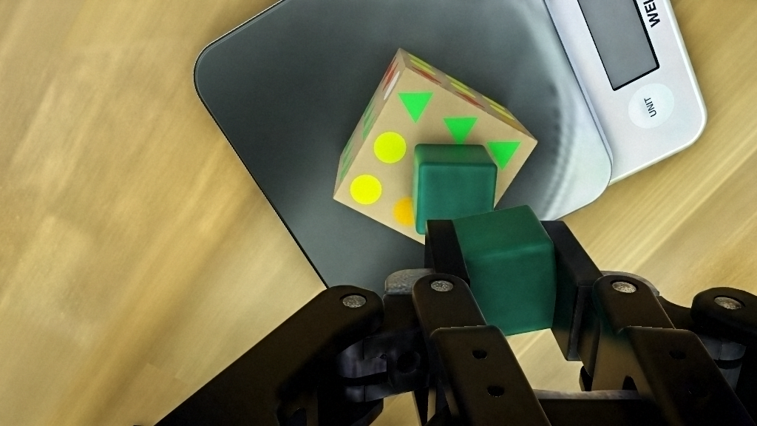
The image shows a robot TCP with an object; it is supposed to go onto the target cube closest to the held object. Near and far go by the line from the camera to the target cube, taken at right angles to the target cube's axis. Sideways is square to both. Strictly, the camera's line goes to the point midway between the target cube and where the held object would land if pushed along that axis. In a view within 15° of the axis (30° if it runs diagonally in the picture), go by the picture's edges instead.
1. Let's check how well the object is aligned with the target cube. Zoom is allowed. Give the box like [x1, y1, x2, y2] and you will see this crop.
[390, 90, 630, 330]
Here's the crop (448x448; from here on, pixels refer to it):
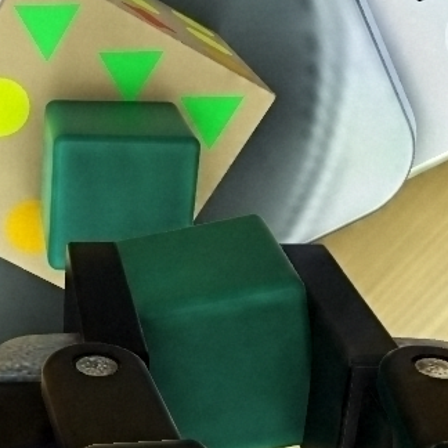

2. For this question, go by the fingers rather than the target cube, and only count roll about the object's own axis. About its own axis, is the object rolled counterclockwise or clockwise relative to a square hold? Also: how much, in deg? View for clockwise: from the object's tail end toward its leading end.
13° counterclockwise

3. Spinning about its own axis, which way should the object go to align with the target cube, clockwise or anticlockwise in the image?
It should go clockwise.

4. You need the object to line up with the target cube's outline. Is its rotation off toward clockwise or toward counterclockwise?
It's off toward counterclockwise.

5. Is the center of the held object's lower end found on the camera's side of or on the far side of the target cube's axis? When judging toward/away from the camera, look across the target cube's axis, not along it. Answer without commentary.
Far side

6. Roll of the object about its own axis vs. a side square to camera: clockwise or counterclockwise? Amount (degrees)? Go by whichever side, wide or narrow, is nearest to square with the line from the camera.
10° clockwise

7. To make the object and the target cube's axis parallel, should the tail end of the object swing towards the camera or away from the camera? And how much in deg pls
0°
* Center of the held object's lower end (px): (189, 299)
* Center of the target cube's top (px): (123, 208)
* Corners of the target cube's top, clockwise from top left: (55, 138), (202, 140), (188, 274), (49, 272)
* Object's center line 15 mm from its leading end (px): (207, 346)
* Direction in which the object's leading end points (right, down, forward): [0.01, -0.39, 0.92]
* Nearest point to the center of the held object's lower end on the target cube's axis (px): (146, 271)
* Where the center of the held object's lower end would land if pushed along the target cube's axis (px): (161, 233)
